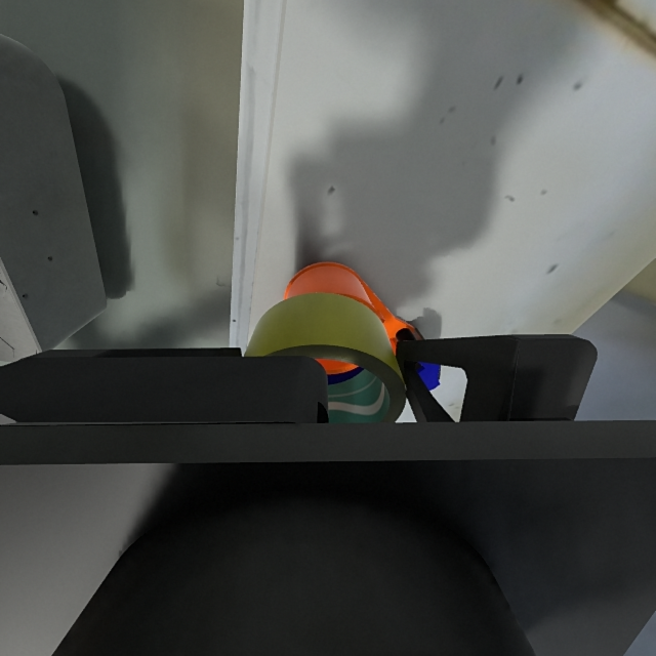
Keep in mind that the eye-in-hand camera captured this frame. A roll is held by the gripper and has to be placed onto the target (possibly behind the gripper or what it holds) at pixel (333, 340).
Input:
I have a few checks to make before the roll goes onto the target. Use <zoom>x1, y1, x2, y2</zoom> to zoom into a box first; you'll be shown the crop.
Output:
<zoom>210, 220, 430, 440</zoom>
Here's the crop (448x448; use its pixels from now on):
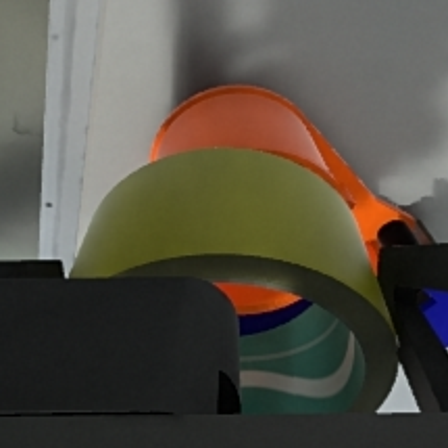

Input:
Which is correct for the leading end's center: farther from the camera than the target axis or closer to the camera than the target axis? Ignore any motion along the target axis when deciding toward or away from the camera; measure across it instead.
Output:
farther

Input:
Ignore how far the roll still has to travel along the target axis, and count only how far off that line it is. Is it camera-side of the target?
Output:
No.

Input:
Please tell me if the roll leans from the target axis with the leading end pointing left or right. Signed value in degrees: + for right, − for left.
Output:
5

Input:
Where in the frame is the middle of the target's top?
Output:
(250, 245)

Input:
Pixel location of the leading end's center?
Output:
(224, 267)

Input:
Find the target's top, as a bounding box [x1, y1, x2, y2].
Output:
[147, 153, 350, 316]

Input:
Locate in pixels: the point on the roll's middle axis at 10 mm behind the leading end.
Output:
(224, 288)

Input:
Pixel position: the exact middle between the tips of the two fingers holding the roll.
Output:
(221, 276)

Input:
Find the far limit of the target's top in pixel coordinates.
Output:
(259, 315)

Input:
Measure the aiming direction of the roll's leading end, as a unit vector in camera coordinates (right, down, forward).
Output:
[-0.01, -0.61, 0.79]

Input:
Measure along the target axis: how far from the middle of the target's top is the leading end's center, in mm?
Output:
7.4 mm

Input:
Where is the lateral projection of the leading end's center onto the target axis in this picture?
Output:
(253, 258)

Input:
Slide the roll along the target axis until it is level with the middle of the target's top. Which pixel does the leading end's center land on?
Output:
(223, 253)
